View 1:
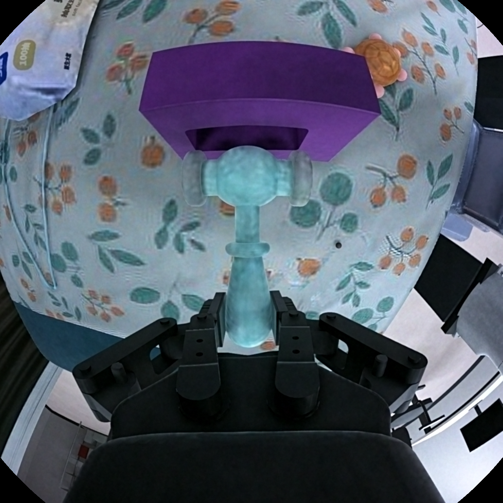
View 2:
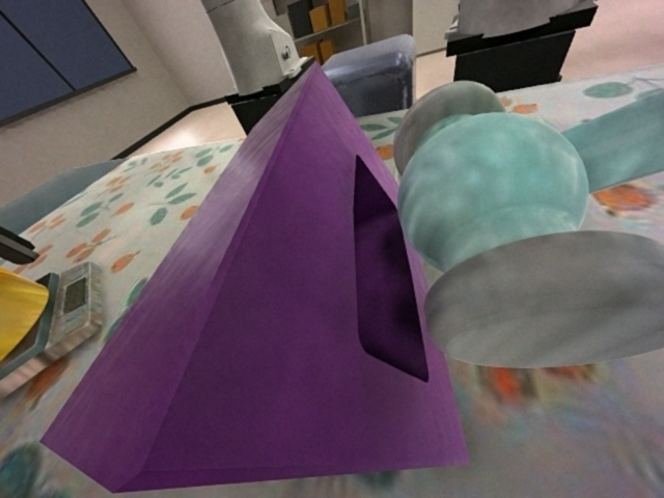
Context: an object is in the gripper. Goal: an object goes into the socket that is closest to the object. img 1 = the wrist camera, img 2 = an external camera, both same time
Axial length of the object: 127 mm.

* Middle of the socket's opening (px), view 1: (246, 139)
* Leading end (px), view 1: (247, 147)
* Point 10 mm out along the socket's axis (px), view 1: (247, 153)
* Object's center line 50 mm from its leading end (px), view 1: (247, 229)
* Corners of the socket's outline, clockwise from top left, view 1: (182, 129), (310, 127), (297, 151), (196, 152)
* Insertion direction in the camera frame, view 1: [-0.01, -1.00, -0.06]
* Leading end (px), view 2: (402, 226)
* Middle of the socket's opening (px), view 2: (386, 247)
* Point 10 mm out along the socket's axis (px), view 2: (416, 235)
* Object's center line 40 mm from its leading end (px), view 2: (587, 159)
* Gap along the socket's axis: 8.2 mm
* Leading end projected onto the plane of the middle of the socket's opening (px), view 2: (377, 237)
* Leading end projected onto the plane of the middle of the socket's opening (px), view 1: (247, 135)
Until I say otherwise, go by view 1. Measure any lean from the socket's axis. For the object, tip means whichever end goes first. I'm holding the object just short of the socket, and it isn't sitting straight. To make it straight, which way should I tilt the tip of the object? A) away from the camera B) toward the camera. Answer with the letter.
A
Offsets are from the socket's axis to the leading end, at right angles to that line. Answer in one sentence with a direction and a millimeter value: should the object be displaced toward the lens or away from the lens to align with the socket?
It should be displaced 5.7 mm away from the lens.
